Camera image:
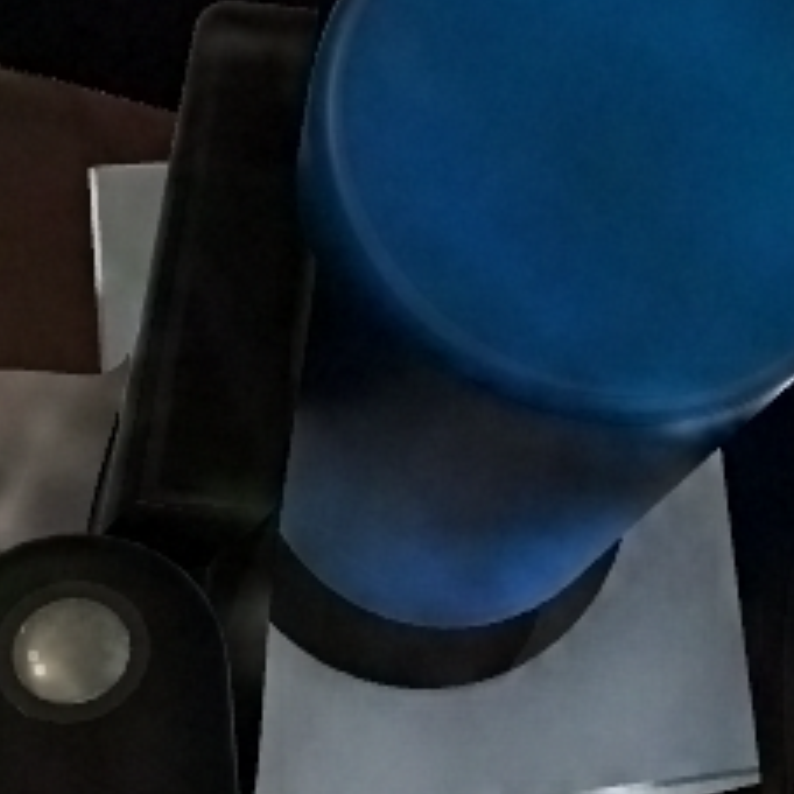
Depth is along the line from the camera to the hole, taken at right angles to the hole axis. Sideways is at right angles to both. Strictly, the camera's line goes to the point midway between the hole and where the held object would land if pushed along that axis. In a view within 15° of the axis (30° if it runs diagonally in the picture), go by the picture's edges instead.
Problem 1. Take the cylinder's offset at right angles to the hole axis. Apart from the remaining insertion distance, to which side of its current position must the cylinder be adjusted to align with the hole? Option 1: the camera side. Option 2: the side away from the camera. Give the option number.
1
